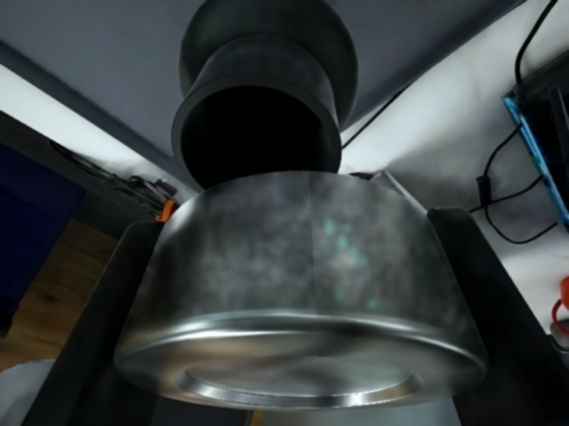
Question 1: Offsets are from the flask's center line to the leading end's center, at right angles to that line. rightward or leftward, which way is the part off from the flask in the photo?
rightward
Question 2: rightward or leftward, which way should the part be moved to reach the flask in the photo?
leftward
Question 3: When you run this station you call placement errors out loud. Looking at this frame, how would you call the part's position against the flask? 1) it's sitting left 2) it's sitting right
2
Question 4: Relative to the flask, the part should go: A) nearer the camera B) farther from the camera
A
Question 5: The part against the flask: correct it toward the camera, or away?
toward the camera
